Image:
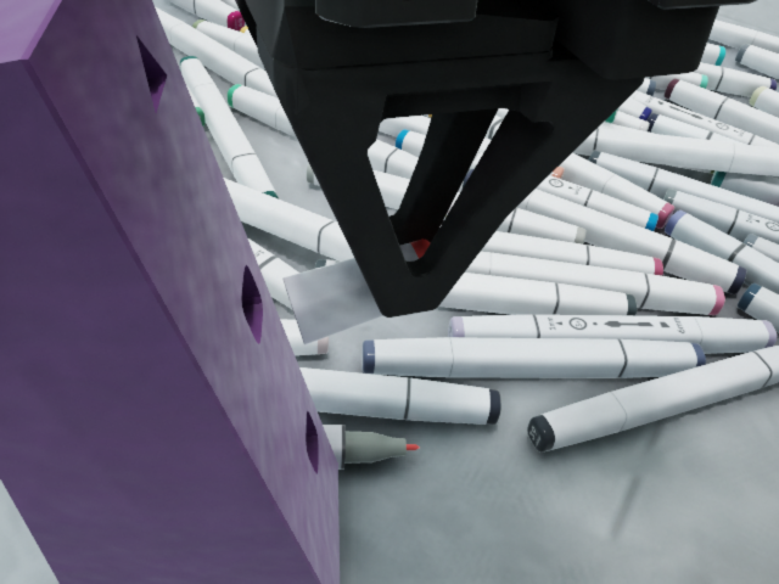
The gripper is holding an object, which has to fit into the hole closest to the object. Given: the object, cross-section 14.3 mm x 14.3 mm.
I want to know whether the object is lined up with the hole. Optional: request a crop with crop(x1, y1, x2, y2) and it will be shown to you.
crop(210, 180, 400, 370)
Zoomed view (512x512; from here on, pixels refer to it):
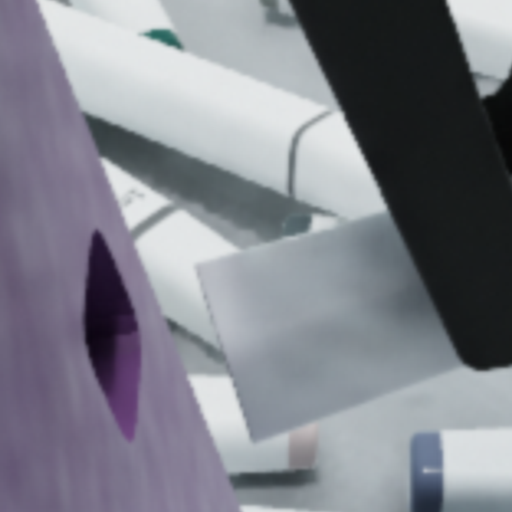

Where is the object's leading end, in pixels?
(222, 355)

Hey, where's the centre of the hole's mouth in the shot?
(113, 335)

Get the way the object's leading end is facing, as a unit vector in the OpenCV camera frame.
[-0.94, 0.31, -0.14]

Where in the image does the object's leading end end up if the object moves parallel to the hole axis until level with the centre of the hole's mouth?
(111, 373)

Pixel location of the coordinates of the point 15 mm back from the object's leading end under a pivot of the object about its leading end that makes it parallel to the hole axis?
(385, 330)

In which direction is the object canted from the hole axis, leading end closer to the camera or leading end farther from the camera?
Closer

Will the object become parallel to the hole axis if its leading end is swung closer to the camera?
No

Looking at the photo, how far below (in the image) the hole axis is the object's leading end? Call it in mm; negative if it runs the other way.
3.3

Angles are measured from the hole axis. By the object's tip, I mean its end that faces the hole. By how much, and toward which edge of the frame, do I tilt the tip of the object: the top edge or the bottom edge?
9° toward the top edge

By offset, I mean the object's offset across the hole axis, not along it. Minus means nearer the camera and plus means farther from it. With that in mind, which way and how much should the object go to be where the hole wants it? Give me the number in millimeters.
+3.0 mm

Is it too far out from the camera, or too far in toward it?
Too far in toward the camera, 3.0 mm.

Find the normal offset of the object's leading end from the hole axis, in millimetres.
4.5 mm
